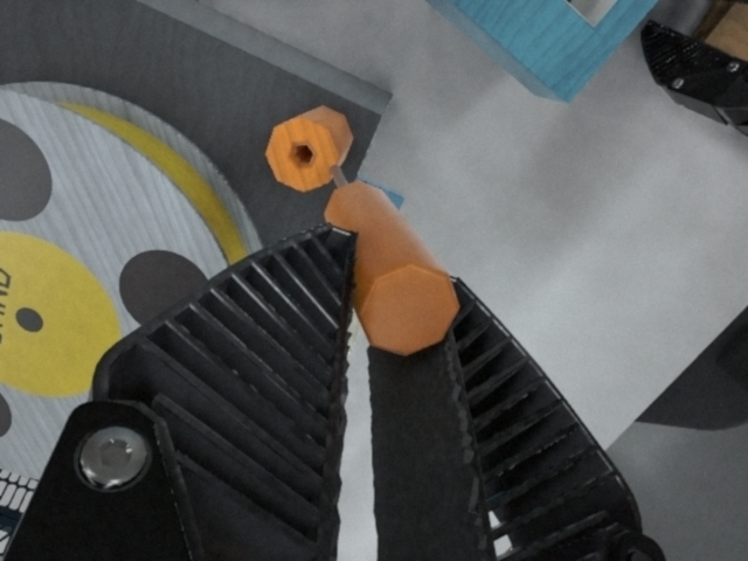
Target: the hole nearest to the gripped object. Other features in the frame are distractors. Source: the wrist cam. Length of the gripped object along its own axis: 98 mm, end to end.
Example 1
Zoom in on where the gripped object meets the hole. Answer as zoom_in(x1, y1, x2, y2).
zoom_in(260, 120, 400, 260)
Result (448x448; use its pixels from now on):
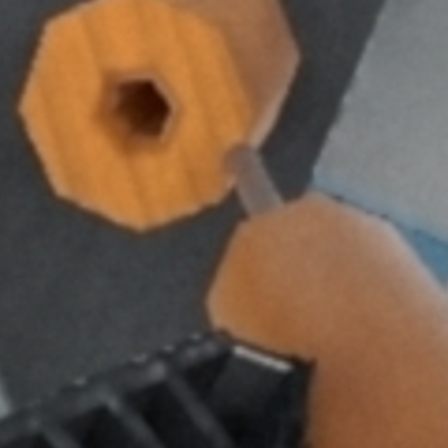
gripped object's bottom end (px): (239, 158)
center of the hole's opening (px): (136, 112)
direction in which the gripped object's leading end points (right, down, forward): [-0.18, -0.40, 0.90]
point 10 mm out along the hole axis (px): (116, 130)
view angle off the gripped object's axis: 13°
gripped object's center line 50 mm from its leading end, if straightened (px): (143, 295)
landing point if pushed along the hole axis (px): (243, 152)

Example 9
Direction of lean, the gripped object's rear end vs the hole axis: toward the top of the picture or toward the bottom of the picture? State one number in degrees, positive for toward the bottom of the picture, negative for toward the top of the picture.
1

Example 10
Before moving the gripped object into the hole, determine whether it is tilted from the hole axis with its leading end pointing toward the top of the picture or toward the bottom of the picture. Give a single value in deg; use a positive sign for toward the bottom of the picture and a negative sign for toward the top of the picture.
-1

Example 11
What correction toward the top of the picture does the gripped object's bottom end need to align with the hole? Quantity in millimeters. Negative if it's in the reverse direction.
3.8

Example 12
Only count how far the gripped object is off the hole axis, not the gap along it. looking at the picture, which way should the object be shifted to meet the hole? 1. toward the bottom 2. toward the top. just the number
2
